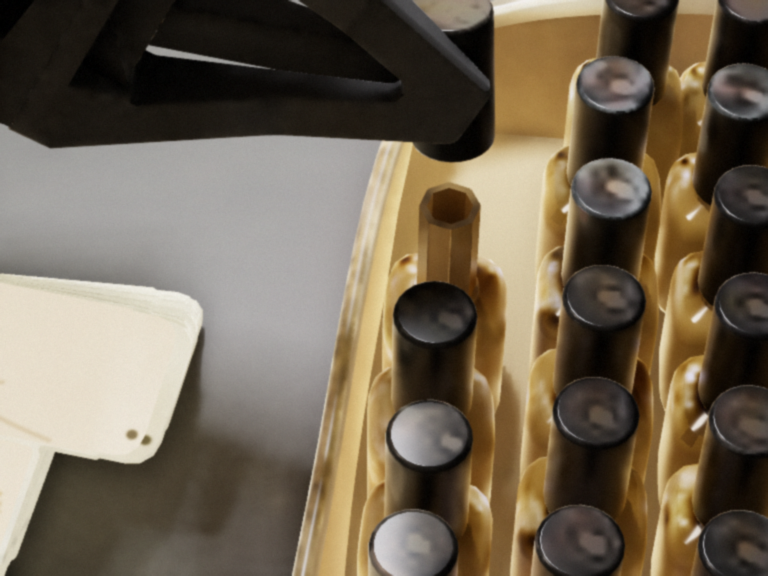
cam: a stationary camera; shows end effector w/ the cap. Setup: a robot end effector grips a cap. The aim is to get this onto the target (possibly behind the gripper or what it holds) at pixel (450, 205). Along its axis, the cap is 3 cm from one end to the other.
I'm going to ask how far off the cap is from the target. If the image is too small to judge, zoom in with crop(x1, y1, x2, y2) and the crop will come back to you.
crop(160, 0, 550, 390)
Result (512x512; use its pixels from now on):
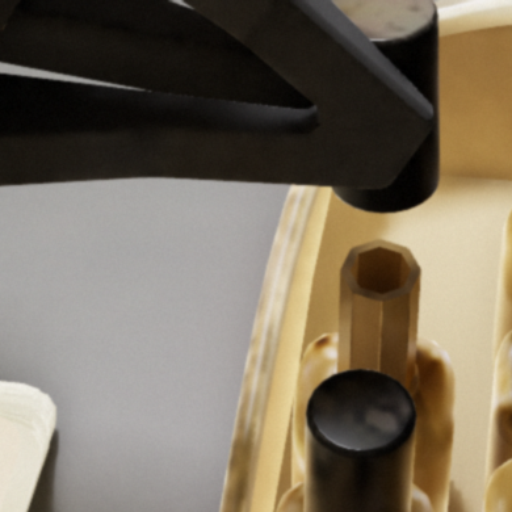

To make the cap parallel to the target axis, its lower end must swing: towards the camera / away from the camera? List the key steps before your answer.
If it were straight, the cap would be seen about 41° from end-on
It's seen about 53° from end-on
Its back end leans 53 - 41 = 12° away from the camera, so its lower end points towards the camera
Answer: away

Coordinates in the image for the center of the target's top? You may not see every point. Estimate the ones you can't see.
(380, 270)

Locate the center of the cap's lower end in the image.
(384, 183)

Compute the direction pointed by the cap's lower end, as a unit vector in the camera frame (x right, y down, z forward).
[0.04, 0.76, 0.65]

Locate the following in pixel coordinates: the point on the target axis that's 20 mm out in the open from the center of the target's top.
(384, 181)

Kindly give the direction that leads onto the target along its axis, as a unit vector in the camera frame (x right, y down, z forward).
[-0.01, 0.60, 0.80]

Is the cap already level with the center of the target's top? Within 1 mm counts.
no

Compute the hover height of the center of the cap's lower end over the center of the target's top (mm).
19.9
